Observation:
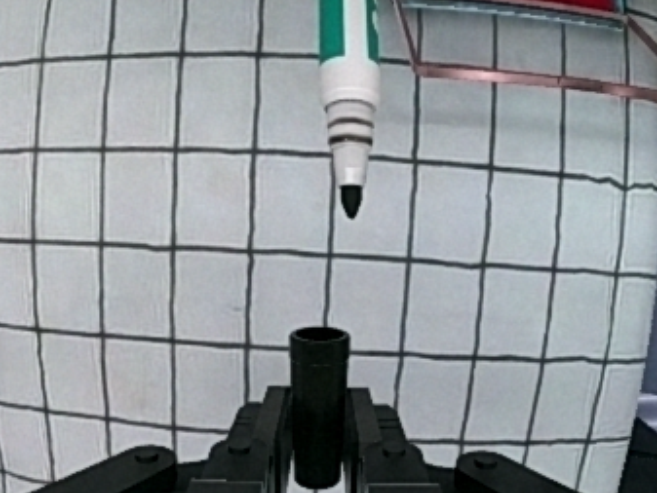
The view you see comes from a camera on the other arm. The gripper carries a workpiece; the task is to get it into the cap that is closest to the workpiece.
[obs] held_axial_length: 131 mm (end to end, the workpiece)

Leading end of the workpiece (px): (351, 218)
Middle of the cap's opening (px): (319, 333)
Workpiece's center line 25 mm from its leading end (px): (350, 124)
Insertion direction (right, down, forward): [0.00, 0.98, 0.18]
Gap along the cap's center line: 30.3 mm
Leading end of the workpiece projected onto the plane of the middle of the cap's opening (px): (348, 338)
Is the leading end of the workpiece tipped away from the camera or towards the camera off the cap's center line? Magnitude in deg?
16° towards
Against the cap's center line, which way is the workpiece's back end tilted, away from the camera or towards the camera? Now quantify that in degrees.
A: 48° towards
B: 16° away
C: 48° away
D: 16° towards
B
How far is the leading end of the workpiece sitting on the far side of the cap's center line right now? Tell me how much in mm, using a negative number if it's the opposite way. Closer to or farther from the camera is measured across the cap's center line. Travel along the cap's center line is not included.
-3.4
